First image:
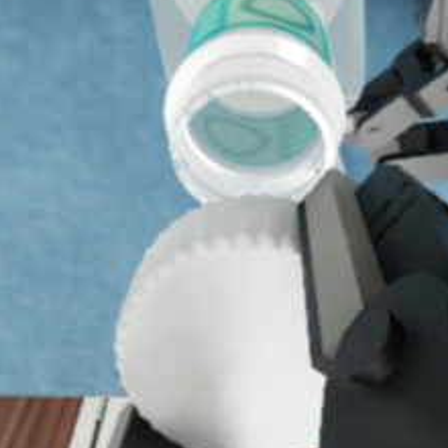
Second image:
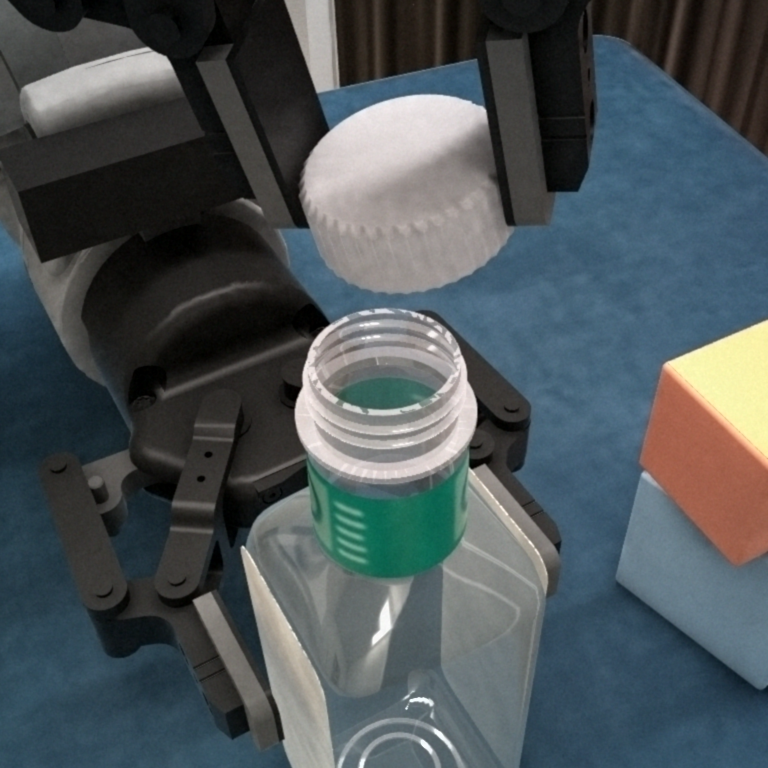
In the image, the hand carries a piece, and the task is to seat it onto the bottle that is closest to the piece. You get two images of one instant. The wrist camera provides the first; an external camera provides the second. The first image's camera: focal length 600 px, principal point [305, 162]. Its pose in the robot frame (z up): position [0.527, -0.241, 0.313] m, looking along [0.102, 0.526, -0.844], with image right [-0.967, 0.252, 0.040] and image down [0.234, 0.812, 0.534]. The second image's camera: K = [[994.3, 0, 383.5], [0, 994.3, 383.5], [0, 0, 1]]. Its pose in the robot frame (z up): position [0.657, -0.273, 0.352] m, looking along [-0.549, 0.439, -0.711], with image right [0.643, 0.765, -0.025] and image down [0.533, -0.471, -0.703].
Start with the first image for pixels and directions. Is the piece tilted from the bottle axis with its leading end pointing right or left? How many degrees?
1.0° right
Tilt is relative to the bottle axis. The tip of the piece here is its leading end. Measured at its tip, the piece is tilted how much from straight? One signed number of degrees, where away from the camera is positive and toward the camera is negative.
+13.3°
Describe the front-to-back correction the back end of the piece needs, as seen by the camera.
Leaning away from the camera
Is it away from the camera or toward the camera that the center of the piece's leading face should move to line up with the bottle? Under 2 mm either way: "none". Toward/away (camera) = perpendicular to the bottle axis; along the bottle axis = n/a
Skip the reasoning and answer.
toward
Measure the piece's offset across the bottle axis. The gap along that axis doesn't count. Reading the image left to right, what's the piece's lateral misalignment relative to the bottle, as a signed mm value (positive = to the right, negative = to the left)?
+1.8 mm
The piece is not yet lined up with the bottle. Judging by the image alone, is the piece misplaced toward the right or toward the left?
Toward the right
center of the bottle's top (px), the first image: [253, 155]
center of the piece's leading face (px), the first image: [257, 303]
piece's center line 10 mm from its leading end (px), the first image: [254, 343]
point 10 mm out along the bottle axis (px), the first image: [251, 186]
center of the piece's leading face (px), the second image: [417, 218]
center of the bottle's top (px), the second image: [384, 359]
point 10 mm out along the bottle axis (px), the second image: [382, 320]
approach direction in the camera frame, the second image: [0.02, 0.70, 0.71]
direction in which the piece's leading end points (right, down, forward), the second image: [0.23, 0.61, 0.76]
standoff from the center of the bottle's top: 30.0 mm
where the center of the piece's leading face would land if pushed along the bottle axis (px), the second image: [417, 342]
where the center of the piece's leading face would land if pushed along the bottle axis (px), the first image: [261, 190]
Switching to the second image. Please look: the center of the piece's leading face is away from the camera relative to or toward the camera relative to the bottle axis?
away
